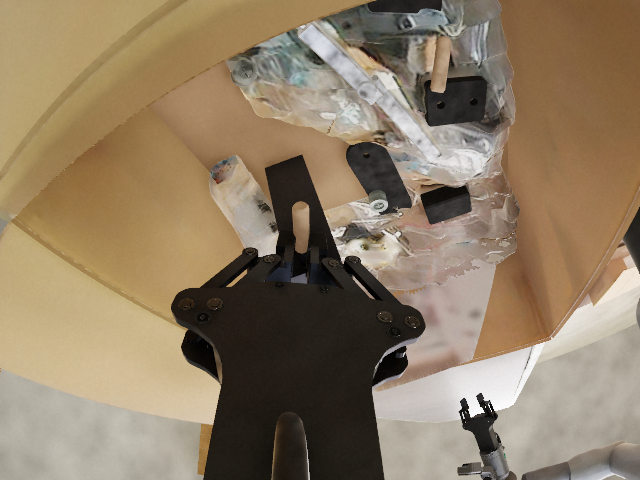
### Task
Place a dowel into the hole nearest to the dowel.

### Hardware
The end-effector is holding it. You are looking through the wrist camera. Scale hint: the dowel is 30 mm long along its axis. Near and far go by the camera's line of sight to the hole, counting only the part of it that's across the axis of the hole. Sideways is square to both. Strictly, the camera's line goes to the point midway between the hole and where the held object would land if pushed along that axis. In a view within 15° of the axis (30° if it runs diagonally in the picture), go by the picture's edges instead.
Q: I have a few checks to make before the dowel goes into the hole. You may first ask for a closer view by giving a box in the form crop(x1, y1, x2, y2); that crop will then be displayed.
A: crop(230, 200, 330, 300)
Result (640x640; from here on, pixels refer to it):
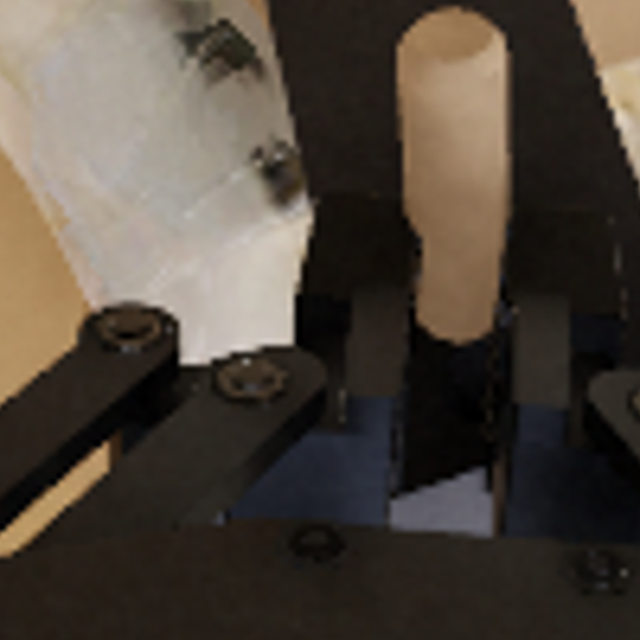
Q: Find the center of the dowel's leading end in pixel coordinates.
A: x=460, y=315
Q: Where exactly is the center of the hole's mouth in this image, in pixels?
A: x=488, y=378
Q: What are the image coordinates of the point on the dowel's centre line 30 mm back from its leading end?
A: x=451, y=34
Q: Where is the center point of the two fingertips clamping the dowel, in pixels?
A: x=458, y=251
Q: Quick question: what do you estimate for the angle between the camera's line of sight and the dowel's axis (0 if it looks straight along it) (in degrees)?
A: 42.1°
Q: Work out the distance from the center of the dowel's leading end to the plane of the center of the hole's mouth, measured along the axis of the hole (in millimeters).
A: 9 mm
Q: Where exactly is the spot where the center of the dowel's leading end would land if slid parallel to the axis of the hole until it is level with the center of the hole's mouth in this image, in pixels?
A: x=488, y=374
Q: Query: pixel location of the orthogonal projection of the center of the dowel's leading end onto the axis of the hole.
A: x=460, y=320
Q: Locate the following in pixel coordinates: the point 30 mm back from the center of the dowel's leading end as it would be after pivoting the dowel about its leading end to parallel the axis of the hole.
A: x=346, y=78
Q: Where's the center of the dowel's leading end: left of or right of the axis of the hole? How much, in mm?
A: 0 mm
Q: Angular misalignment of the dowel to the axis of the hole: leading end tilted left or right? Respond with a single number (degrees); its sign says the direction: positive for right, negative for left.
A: -15.9
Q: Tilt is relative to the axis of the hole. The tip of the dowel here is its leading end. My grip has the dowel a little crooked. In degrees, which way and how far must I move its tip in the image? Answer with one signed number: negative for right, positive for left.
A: -15.9°
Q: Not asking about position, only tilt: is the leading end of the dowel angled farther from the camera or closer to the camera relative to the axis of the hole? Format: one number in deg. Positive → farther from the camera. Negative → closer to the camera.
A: -1.0
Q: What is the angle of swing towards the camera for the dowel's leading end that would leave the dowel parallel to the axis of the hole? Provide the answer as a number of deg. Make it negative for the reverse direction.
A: -1.0
